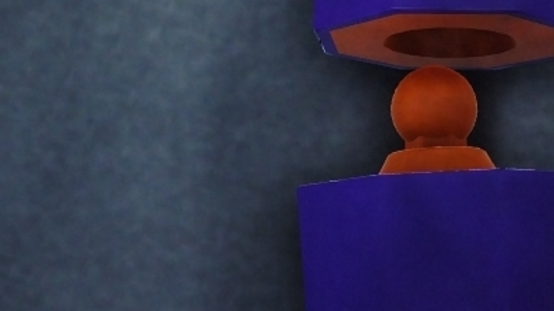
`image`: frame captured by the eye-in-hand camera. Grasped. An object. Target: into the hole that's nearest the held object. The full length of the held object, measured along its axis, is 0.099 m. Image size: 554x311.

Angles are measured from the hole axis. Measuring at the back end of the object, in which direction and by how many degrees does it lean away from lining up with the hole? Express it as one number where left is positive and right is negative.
-4°

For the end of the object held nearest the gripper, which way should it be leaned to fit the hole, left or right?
left

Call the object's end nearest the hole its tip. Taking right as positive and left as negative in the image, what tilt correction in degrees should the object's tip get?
4°

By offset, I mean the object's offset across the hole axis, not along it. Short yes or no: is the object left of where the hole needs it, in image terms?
Yes

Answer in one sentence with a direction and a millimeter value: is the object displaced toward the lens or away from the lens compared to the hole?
It is displaced 1.6 mm toward the lens.

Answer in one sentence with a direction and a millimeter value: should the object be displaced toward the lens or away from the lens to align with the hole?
It should be displaced 1.6 mm away from the lens.

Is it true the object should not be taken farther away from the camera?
No
